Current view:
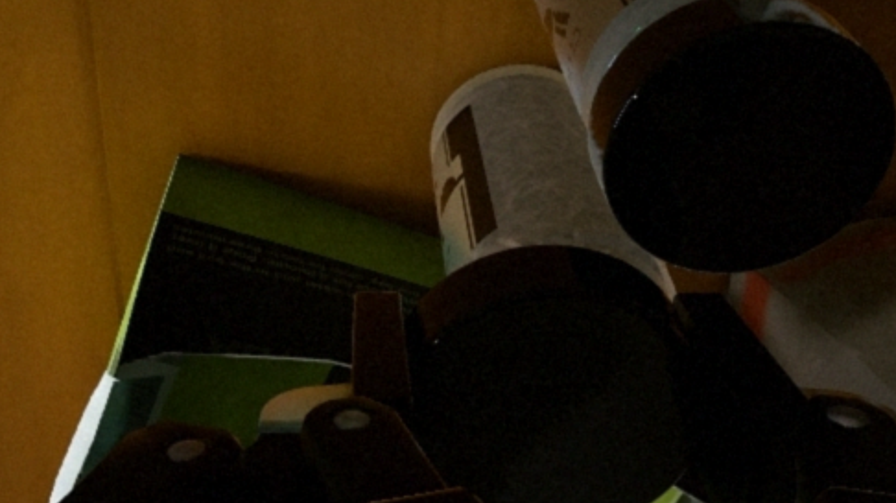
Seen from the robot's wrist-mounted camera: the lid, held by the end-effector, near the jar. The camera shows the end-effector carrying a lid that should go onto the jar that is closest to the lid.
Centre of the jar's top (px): (567, 327)
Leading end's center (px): (538, 369)
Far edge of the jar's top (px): (587, 406)
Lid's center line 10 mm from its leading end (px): (548, 412)
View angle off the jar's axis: 40.9°
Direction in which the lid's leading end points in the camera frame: [0.01, -0.45, 0.89]
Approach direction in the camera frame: [-0.01, -0.51, 0.86]
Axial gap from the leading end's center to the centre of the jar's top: 32.7 mm
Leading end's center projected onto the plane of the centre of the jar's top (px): (510, 246)
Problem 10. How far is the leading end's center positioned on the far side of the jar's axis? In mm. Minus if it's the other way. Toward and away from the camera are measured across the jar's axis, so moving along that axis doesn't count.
-21.4
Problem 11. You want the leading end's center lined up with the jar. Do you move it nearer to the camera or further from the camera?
Further
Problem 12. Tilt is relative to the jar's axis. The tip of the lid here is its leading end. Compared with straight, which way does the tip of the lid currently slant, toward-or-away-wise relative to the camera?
Away from the camera
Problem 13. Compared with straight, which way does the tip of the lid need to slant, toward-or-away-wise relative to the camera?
Toward the camera
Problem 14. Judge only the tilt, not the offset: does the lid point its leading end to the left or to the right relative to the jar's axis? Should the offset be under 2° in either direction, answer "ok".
ok
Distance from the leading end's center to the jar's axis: 22.4 mm
